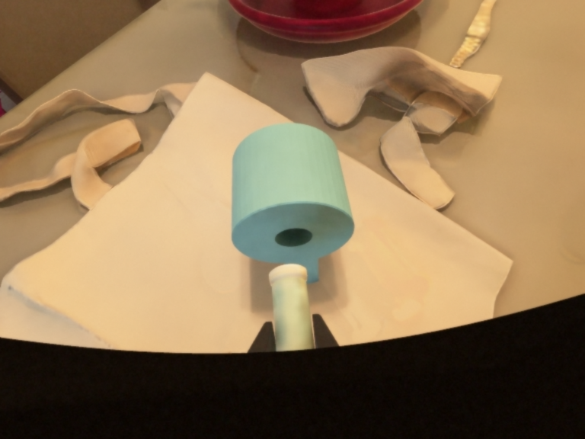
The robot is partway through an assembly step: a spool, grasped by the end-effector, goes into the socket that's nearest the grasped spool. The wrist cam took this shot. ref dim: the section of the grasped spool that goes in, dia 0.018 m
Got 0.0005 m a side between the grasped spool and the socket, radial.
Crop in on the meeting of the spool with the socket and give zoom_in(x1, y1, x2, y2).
zoom_in(190, 170, 370, 350)
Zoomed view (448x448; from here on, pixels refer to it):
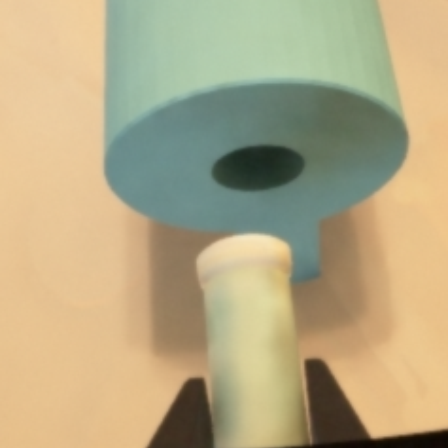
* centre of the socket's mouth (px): (258, 169)
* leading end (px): (243, 252)
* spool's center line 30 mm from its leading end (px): (258, 413)
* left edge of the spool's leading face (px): (196, 257)
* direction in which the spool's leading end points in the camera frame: [-0.10, -0.84, 0.54]
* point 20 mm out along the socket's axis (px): (268, 262)
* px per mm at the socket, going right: 4.9
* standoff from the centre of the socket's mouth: 16.6 mm
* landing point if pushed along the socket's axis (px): (236, 176)
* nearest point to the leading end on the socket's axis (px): (266, 245)

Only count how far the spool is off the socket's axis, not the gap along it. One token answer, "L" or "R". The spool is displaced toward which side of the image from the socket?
L

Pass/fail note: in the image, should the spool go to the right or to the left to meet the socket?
To the right

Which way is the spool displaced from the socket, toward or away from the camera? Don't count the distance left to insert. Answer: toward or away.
away

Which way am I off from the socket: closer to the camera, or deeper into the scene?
Deeper into the scene.

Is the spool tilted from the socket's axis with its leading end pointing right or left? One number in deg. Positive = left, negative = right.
0
